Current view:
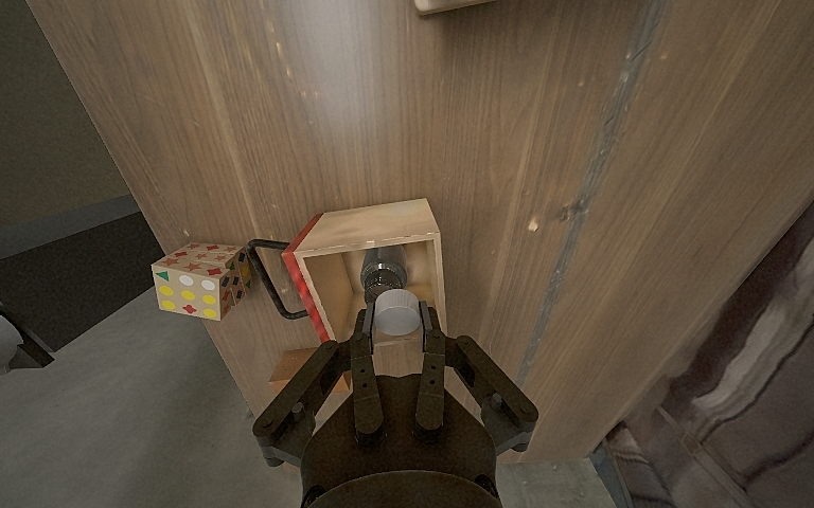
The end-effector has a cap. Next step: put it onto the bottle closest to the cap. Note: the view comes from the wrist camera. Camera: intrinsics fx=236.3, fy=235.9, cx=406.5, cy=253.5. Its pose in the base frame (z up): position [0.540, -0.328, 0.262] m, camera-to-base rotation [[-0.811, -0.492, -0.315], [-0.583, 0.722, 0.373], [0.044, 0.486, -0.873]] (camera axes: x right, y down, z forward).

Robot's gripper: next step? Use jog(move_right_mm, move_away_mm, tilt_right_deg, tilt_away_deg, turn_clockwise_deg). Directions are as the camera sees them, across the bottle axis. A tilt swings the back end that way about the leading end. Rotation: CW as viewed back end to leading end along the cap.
jog(-12.6, 0.4, -1, -8, 0)
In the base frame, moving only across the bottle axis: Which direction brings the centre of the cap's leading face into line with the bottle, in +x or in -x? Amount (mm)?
10 mm +x
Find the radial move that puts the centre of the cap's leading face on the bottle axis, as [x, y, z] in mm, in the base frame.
[10.5, 7.1, 0.0]
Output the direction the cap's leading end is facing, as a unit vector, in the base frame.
[0.08, -0.11, -0.99]
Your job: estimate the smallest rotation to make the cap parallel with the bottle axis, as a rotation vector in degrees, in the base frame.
[6, 5, 0]
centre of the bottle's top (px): (382, 298)
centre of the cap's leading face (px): (397, 304)
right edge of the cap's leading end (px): (418, 304)
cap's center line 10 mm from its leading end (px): (397, 313)
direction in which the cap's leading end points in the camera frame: [-0.05, -0.60, 0.80]
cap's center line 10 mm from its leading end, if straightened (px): (397, 312)
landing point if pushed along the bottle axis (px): (397, 298)
